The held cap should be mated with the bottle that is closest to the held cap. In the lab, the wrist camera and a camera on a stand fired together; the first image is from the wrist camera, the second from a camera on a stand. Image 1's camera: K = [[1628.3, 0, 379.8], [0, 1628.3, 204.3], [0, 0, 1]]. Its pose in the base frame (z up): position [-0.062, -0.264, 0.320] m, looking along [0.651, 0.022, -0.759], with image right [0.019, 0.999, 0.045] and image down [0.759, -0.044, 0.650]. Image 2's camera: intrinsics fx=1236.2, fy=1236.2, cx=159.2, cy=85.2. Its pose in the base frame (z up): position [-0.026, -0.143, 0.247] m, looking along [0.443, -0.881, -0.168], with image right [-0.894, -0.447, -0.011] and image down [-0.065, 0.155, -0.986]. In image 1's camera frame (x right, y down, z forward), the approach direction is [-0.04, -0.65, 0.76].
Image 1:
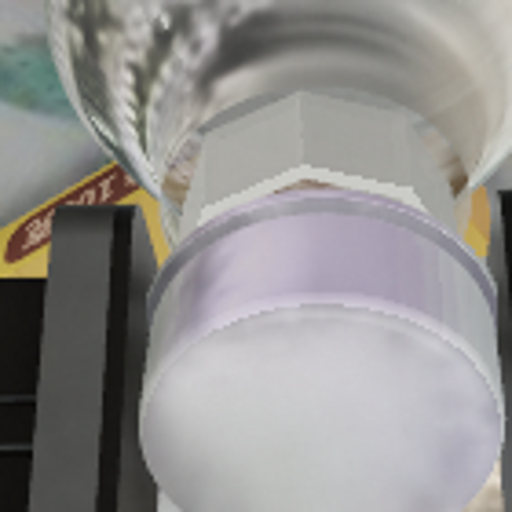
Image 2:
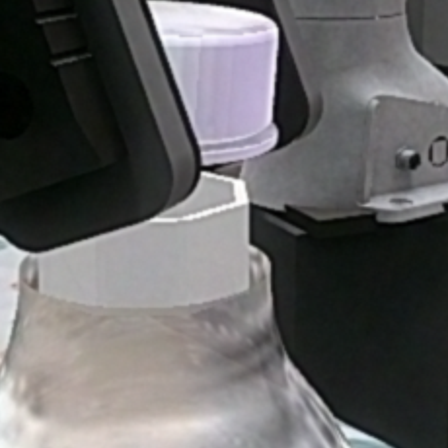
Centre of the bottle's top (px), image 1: [318, 275]
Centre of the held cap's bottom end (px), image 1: [323, 330]
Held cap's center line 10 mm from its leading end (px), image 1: [323, 410]
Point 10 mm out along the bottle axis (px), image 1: [320, 354]
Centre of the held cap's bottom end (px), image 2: [140, 133]
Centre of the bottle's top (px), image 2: [143, 191]
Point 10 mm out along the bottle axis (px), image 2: [142, 107]
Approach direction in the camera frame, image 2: [0.01, 0.99, 0.17]
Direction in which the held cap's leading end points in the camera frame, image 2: [-0.05, 0.98, 0.18]
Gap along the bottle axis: 7 mm
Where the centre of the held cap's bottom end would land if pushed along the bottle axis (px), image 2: [141, 192]
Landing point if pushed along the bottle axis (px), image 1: [322, 275]
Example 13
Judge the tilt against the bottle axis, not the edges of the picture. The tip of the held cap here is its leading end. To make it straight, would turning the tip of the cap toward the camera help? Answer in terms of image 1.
Yes
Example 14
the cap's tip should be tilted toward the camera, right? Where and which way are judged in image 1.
yes
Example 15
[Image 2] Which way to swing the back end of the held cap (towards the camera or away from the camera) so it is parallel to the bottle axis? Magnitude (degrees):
Away, 0.9°
